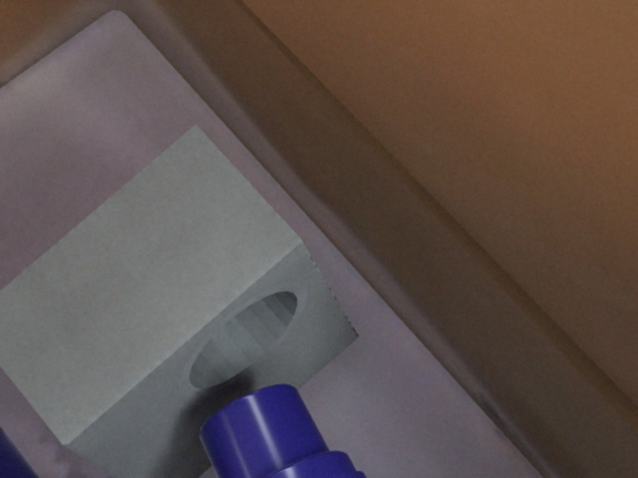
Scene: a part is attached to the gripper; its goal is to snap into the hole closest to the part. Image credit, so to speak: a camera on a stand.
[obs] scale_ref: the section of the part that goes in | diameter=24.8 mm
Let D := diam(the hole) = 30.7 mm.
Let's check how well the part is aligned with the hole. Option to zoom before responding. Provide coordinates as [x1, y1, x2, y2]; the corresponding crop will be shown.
[30, 158, 350, 478]
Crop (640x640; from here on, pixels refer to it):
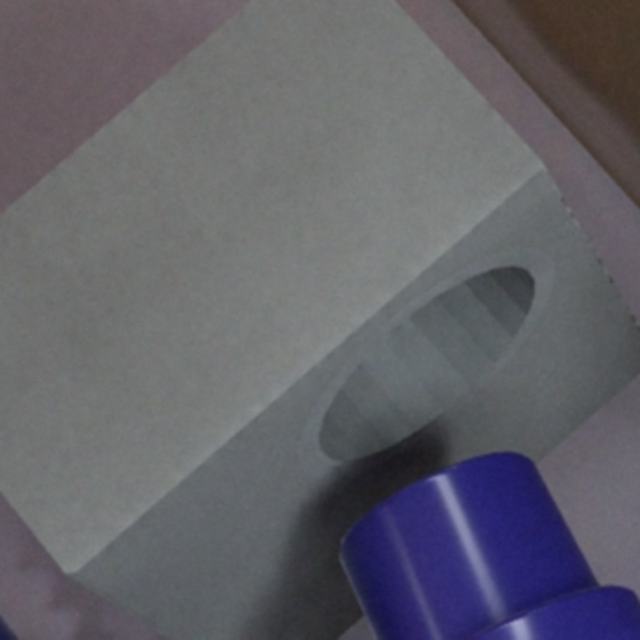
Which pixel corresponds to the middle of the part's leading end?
[432, 502]
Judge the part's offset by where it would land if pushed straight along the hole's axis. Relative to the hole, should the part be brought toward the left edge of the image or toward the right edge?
It should be brought toward the right edge.
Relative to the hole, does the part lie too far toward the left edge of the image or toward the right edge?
It lies too far toward the left edge.
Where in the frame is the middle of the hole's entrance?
[428, 364]
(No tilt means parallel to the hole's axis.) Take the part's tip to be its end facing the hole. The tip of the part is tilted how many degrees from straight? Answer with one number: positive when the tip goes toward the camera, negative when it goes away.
+3°
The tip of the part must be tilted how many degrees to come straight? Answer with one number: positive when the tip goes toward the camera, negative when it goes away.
-3°
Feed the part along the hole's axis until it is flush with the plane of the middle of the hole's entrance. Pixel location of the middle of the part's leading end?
[374, 433]
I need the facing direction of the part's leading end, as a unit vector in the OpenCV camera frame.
[-0.44, -0.84, 0.32]
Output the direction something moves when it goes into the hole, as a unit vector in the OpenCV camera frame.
[-0.63, -0.68, 0.36]
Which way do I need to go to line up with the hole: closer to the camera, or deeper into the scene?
Closer to the camera.
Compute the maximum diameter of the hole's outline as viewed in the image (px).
275
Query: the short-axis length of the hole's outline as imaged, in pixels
95
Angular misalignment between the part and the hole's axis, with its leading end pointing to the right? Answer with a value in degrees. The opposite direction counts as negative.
14
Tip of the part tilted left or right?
Right
